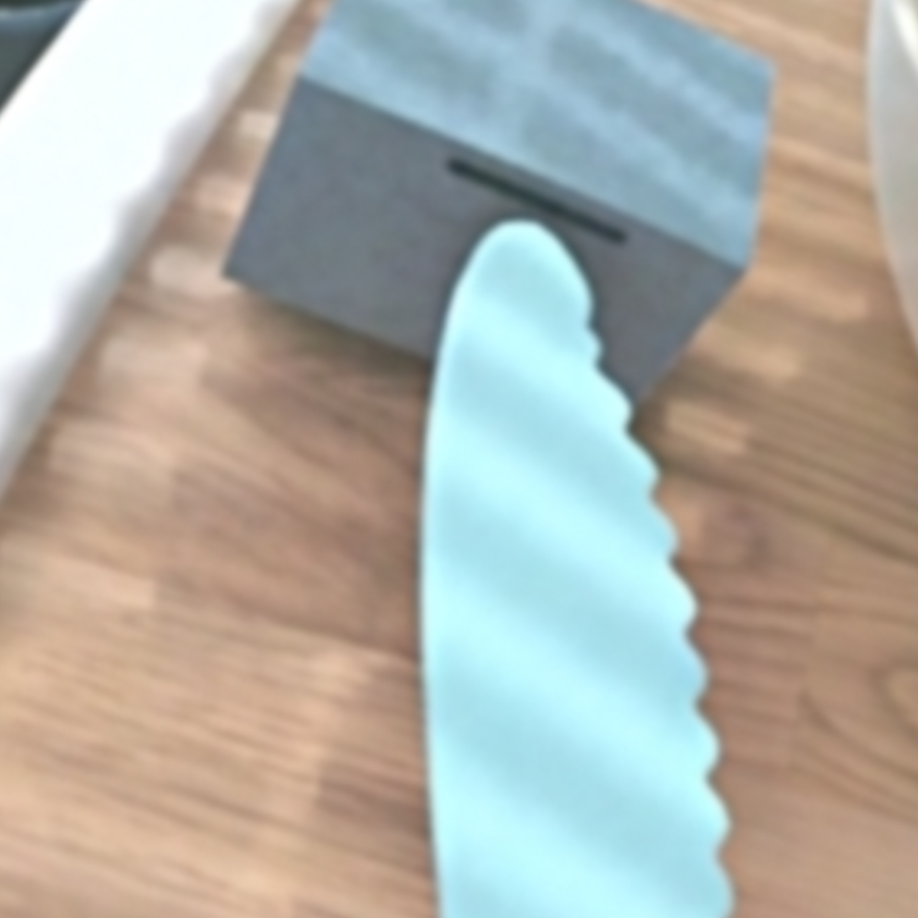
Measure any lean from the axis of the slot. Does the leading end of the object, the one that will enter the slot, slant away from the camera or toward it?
toward

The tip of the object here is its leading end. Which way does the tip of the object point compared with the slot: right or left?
Left

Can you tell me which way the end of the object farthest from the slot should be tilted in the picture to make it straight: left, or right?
Left

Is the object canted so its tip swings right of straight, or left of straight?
Left
